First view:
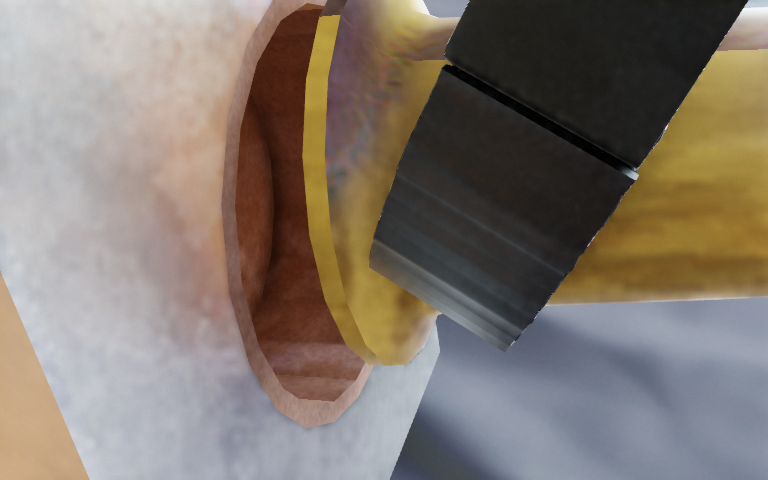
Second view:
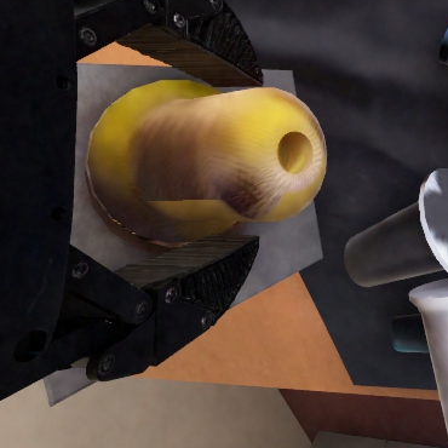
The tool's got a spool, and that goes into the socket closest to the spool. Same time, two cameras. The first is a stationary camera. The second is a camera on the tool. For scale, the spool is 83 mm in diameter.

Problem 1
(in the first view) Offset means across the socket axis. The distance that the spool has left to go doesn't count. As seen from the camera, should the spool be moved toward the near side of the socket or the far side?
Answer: near

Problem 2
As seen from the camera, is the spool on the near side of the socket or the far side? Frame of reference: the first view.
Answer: far

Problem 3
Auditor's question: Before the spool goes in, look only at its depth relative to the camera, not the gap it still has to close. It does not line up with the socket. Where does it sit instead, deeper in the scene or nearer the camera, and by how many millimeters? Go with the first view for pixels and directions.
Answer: Deeper in the scene, 2.8 mm

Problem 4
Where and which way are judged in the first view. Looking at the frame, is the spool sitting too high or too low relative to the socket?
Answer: Too high
